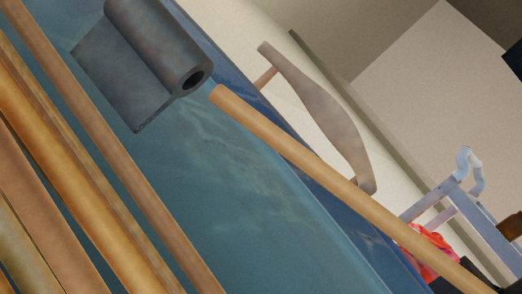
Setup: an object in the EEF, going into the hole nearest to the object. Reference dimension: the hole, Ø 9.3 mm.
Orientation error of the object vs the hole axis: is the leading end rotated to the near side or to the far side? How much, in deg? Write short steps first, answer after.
If it were straight, the object would be seen about 71° from end-on
It's seen about 75° from end-on
Its rear end leans 75 - 71 = 4° to the far side, so its leading end points to the near side
Answer: near side, 4°
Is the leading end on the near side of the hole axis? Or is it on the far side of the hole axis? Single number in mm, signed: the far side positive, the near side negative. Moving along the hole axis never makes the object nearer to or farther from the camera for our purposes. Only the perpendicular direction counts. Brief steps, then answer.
Leading end at (214, 91), hole at (193, 80)
Gap along the axis ≈ 7.6 mm
Pushed straight in, it lands at (201, 75)
Its miss has a component of 1.1 px to the far side
Scale that way ≈ 1.08 px/mm
Offset = 1.1 / 1.08 = 1.0 mm
Answer: 1.0
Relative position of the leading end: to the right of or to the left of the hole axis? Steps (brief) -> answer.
Leading end at (214, 91), hole at (193, 80)
Gap along the axis ≈ 7.6 mm
Pushed straight in, it lands at (201, 75)
Its miss has a component of 9.1 px right
Scale that way ≈ 2.92 px/mm
Offset = 9.1 / 2.92 = 3.1 mm
Answer: right
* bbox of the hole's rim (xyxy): [182, 70, 204, 90]
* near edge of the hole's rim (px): (189, 76)
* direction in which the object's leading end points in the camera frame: [-0.79, -0.60, 0.11]
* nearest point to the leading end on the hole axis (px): (207, 96)
